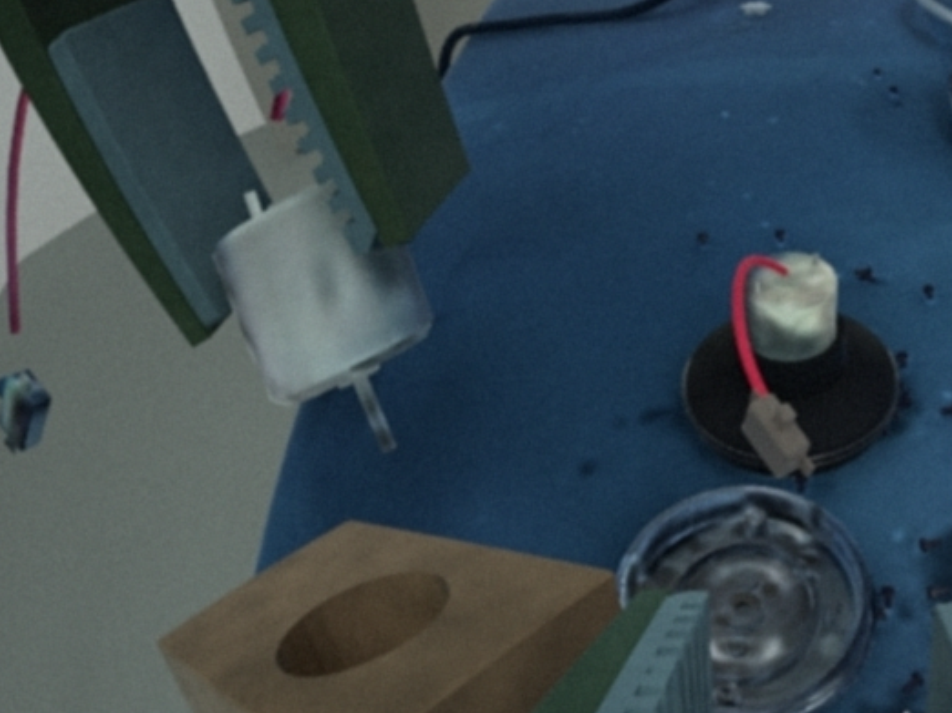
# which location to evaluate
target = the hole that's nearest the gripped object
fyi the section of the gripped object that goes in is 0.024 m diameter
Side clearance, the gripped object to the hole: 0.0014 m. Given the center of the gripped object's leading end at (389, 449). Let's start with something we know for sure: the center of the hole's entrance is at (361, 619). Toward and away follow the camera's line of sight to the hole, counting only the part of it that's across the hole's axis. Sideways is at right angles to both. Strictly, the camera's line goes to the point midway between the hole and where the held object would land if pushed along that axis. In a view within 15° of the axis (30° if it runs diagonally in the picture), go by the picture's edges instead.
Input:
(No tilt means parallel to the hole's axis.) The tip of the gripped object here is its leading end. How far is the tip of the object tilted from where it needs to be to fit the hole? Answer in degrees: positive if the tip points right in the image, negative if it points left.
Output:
+8°
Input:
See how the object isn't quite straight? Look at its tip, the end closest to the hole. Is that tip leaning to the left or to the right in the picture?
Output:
Right
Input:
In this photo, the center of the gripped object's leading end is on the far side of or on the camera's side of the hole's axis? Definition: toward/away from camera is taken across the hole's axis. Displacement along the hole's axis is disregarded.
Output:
far side
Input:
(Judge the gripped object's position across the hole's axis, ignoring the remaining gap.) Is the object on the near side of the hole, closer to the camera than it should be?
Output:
No
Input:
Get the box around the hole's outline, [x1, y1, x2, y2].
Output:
[275, 571, 450, 677]
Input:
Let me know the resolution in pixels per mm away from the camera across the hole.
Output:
2.9
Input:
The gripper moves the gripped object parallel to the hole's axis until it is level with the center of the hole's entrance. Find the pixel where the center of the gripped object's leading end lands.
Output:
(426, 571)
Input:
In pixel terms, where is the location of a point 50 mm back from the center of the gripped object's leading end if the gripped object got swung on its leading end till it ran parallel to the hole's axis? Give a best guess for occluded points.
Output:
(320, 92)
